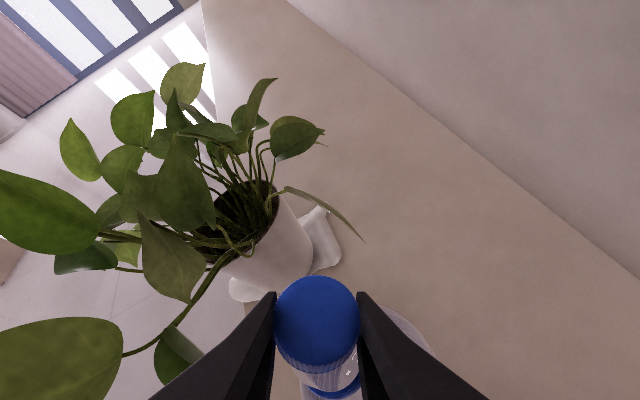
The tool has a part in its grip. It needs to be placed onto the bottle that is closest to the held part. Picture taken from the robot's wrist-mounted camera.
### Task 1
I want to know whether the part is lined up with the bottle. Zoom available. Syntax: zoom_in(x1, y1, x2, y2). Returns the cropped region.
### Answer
zoom_in(230, 240, 390, 400)
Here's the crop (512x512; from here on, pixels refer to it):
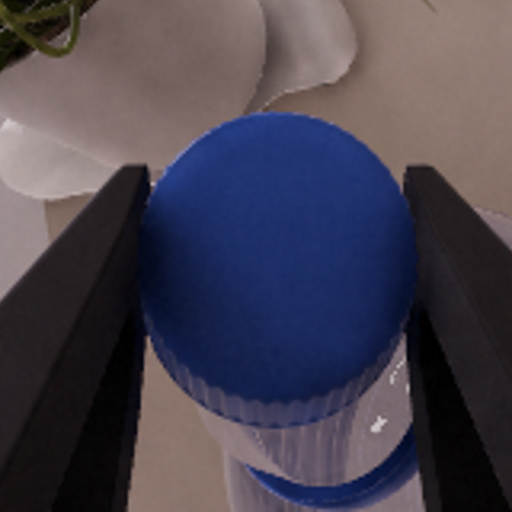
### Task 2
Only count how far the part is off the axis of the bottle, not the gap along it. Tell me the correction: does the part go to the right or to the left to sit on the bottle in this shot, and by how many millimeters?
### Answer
To the left, 2.4 millimeters
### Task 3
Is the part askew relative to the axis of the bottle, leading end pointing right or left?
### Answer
Left
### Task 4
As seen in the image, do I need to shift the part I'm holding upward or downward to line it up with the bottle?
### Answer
downward
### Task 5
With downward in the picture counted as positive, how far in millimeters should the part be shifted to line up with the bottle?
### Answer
+4.5 mm
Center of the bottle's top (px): (287, 341)
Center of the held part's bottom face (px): (275, 276)
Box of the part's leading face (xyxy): [141, 146, 409, 429]
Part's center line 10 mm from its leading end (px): (277, 250)
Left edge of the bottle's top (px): (188, 353)
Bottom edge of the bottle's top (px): (287, 473)
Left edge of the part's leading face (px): (140, 278)
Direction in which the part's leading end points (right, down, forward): [-0.03, 0.60, 0.80]
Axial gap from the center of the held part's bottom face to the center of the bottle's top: 8.6 mm
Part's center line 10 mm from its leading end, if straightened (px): (234, 248)
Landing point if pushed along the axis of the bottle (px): (306, 297)
